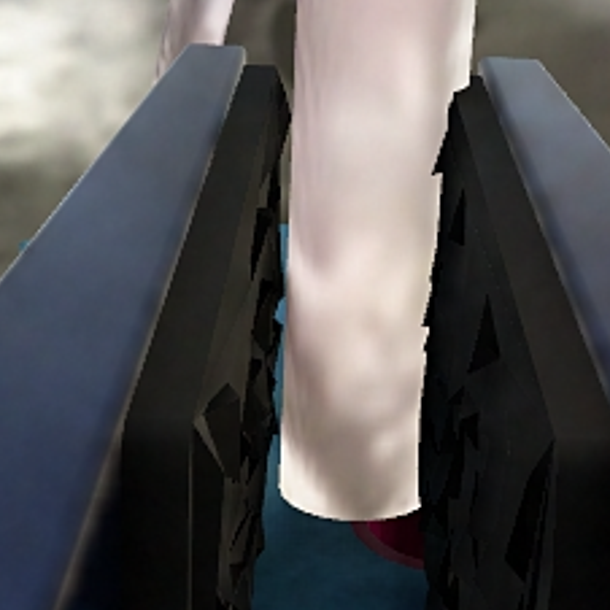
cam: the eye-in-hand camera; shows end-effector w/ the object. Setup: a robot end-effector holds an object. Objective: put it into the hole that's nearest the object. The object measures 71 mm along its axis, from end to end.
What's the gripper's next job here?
Swing the object's back end 4° toward the viewer, pivoting on its leading end. Move the object 6 mm to the right and 1 mm away from the viewer. Then slide it straight in.
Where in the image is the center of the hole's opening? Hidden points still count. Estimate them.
[452, 516]
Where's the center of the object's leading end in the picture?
[357, 485]
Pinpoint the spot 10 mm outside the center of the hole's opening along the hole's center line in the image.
[463, 385]
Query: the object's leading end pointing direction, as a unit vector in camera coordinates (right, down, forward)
[-0.04, 0.93, 0.37]
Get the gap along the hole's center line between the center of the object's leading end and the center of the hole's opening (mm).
2 mm
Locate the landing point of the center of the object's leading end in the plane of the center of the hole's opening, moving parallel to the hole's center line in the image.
[355, 516]
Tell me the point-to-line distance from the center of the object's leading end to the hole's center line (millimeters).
6 mm
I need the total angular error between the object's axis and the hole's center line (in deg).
4°
